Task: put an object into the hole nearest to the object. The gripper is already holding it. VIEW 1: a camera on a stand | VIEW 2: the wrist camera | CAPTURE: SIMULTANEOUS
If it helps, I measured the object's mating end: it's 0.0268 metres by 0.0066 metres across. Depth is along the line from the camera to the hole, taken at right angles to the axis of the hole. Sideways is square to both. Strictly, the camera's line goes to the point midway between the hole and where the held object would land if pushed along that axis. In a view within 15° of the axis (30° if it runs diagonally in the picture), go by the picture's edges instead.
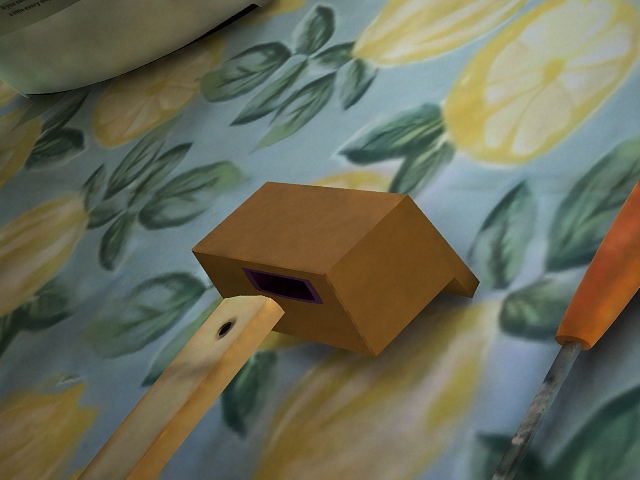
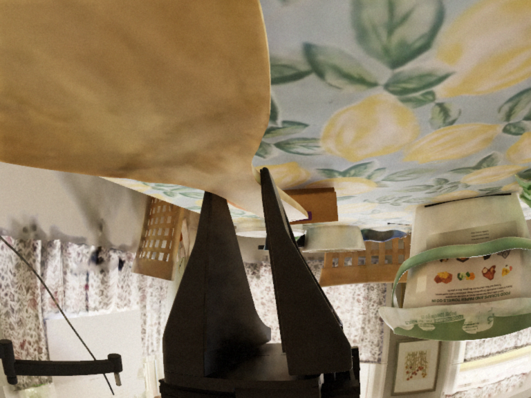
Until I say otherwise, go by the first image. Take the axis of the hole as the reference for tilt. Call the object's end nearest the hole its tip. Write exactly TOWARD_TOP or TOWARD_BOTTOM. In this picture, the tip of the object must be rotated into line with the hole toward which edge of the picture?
TOWARD_BOTTOM
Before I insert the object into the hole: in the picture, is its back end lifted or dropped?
Dropped
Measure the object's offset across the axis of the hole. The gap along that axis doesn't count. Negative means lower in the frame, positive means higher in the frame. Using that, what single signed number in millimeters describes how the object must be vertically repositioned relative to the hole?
-1.6 mm
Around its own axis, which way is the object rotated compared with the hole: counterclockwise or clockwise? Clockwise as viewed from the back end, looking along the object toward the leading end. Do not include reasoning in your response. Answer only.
counterclockwise
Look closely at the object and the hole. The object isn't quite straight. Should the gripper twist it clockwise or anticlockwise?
clockwise
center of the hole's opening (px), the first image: (282, 286)
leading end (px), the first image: (257, 301)
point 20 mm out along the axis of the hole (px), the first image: (232, 333)
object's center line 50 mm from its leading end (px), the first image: (145, 441)
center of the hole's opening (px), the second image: (294, 216)
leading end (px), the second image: (295, 217)
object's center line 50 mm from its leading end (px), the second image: (284, 212)
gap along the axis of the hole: 7.9 mm
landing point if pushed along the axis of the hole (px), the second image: (296, 217)
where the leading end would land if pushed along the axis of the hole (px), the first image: (277, 283)
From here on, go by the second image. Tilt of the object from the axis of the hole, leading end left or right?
right
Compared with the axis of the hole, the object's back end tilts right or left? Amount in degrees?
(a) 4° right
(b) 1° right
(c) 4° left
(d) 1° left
c
